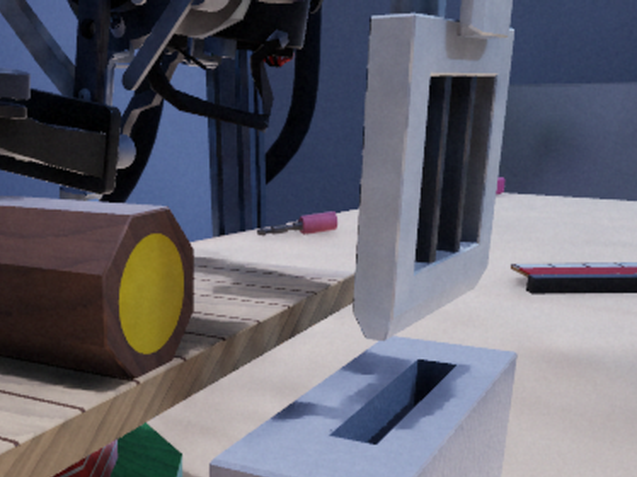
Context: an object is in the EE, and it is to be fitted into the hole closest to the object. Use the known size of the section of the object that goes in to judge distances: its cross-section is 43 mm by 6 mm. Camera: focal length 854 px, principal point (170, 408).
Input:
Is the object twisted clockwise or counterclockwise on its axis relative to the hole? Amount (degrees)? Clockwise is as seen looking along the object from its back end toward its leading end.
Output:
clockwise, 4°

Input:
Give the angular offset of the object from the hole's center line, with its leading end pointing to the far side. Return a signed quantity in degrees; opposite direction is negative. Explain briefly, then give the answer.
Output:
If it were straight, the object would be seen about 77° from end-on
It's seen about 76° from end-on
Its back end leans 77 - 76 = 1° to the near side, so its leading end points to the far side
So: +1
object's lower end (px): (425, 311)
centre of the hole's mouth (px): (400, 396)
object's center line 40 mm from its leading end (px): (449, 38)
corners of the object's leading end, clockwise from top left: (359, 339), (455, 286), (478, 289), (386, 343)
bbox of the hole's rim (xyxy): [328, 358, 457, 445]
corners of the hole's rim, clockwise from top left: (328, 435), (418, 358), (457, 364), (376, 445)
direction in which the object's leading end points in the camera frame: [0.02, 0.94, 0.35]
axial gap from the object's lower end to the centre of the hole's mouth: 14.1 mm
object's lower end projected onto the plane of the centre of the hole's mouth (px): (417, 395)
